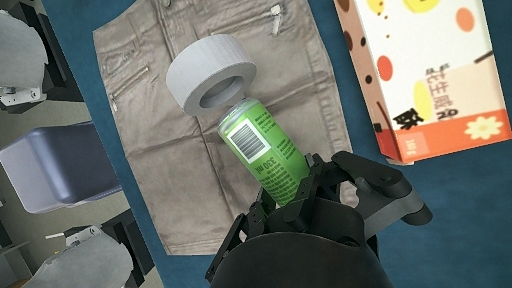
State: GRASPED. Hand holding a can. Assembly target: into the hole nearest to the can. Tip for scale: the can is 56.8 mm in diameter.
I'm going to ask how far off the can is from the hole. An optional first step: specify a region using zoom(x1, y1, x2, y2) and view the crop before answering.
zoom(140, 40, 330, 230)
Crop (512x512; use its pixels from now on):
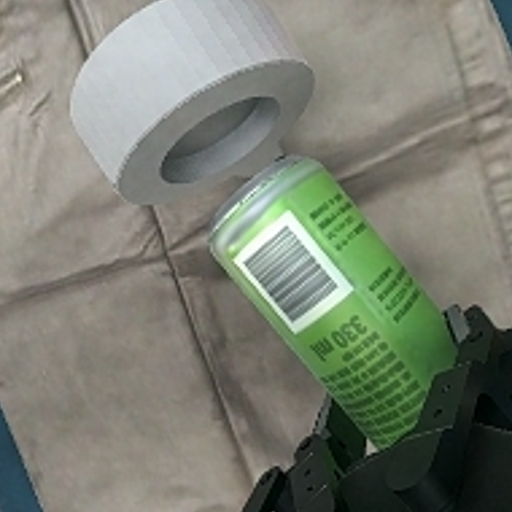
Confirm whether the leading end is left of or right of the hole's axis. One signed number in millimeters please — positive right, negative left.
-0.4
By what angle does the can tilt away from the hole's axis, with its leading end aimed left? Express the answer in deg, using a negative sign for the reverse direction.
7
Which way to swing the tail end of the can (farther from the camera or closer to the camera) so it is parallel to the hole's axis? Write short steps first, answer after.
If it were straight, the can would be seen about 77° from end-on
It's seen about 79° from end-on
Its tail end leans 79 - 77 = 2° farther from the camera, so its leading end points closer to the camera
So: closer
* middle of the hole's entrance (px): (222, 143)
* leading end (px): (253, 193)
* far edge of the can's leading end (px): (258, 201)
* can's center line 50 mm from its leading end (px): (331, 287)
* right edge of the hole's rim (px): (280, 106)
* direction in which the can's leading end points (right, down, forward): [-0.64, -0.77, -0.05]
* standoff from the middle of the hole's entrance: 26.3 mm
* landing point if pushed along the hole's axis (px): (218, 138)
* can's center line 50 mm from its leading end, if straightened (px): (320, 296)
